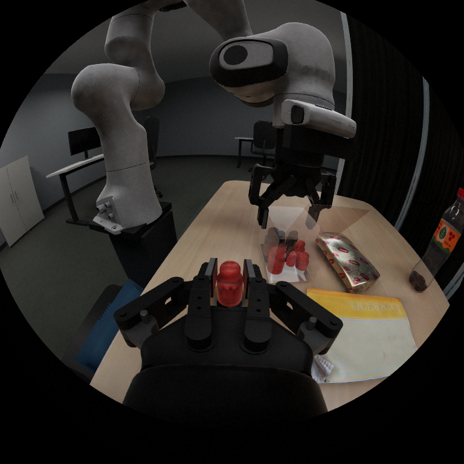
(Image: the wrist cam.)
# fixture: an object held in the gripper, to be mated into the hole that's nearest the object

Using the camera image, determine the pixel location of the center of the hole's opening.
(229, 303)
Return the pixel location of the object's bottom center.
(229, 297)
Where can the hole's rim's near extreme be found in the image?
(229, 314)
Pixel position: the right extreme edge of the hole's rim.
(242, 303)
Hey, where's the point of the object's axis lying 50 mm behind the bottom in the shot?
(230, 267)
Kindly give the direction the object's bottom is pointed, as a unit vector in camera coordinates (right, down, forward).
[-0.02, 0.84, 0.54]
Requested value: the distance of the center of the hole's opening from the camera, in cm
21.0 cm
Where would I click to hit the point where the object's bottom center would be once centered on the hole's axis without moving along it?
(229, 299)
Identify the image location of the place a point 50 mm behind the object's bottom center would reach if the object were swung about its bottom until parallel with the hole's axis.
(230, 267)
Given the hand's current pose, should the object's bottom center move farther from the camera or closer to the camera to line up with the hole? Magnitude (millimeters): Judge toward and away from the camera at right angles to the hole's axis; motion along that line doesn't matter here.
Closer, 3.5 mm
